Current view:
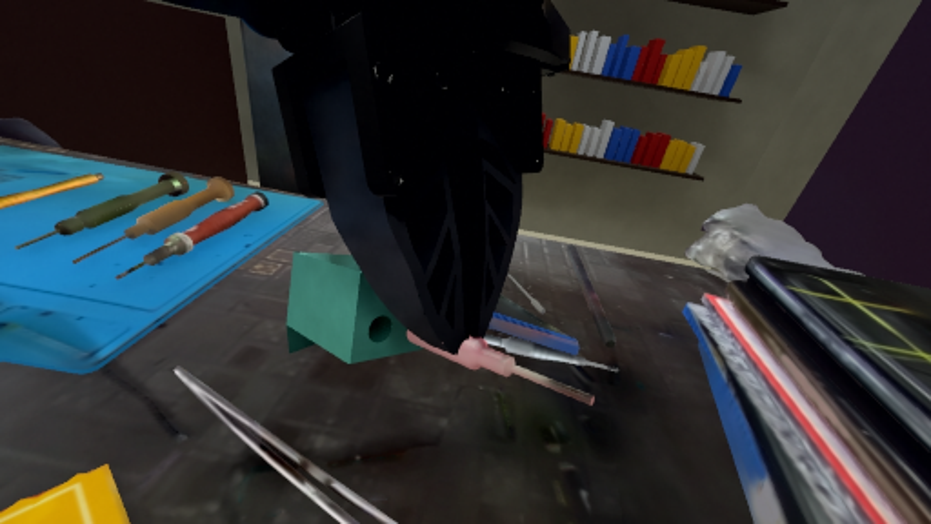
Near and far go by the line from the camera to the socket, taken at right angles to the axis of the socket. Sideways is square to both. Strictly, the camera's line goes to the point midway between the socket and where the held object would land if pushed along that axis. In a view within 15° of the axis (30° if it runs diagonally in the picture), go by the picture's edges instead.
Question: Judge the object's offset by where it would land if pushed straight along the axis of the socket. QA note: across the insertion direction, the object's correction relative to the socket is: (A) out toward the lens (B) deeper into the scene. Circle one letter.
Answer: A
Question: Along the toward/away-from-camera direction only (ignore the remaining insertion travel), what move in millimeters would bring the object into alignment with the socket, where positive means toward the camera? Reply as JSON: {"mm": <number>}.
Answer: {"mm": 1.5}
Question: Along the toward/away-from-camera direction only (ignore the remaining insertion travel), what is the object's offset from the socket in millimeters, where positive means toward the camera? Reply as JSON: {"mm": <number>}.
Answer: {"mm": -1.5}
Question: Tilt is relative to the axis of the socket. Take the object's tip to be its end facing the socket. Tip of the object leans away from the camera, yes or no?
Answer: No
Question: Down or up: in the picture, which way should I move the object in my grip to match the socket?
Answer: down
